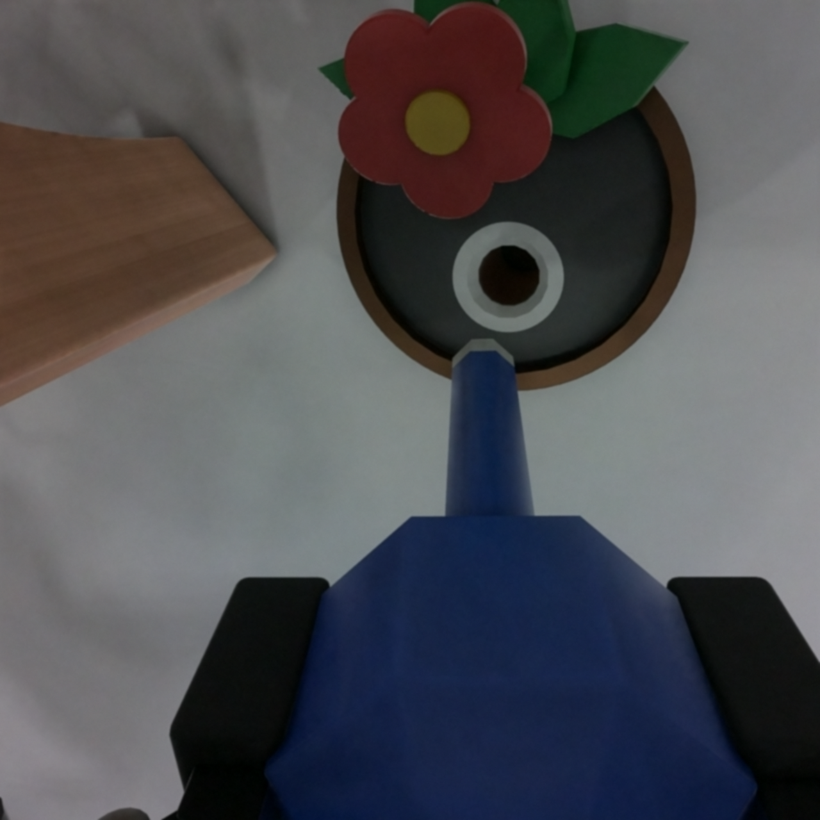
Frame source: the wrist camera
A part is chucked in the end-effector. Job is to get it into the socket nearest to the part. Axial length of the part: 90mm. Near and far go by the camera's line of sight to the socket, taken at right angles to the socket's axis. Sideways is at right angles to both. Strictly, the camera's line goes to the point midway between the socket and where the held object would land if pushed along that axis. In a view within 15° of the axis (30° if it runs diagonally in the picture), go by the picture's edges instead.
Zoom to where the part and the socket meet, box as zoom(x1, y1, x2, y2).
zoom(320, 220, 630, 530)
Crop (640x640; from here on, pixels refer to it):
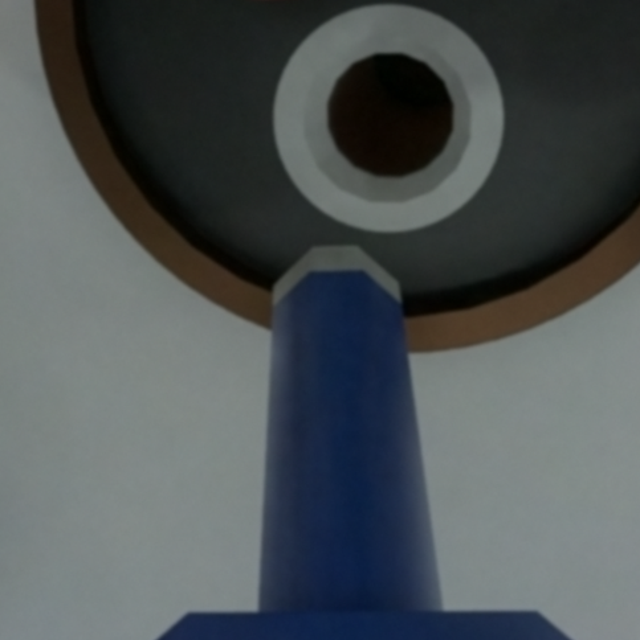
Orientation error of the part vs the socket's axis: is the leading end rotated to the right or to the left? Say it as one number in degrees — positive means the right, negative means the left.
-11
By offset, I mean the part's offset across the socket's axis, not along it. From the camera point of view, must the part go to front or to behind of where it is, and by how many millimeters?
To front, 8 mm
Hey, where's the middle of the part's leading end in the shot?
(335, 292)
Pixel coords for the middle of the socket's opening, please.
(386, 121)
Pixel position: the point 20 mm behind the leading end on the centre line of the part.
(340, 407)
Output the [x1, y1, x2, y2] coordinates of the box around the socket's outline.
[309, 42, 465, 197]
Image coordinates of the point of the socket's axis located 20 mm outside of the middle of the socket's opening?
(355, 174)
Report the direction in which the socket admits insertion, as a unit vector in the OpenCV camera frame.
[0.25, -0.39, 0.89]
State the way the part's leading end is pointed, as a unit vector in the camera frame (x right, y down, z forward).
[0.07, -0.47, 0.88]
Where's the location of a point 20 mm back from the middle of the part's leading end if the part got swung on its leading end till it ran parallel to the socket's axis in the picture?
(290, 384)
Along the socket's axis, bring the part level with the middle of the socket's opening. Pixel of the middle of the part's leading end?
(376, 209)
